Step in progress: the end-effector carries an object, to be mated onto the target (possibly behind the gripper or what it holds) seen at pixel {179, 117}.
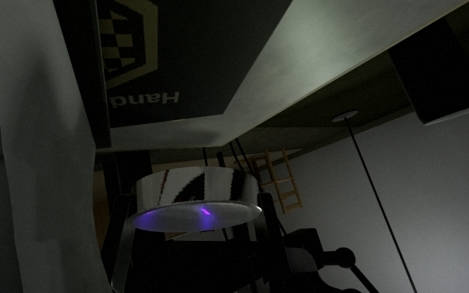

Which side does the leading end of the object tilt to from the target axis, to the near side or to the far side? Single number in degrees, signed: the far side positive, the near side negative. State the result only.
+14
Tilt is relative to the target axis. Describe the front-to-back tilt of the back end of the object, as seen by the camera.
Leaning toward the camera
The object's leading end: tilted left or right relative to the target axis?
Right
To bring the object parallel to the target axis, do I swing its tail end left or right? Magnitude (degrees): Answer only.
Right, 11°
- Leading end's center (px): x=197, y=191
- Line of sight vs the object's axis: 72°
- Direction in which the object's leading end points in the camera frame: [-0.10, -0.87, 0.47]
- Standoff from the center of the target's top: 4.3 cm
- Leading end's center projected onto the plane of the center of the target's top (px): x=180, y=116
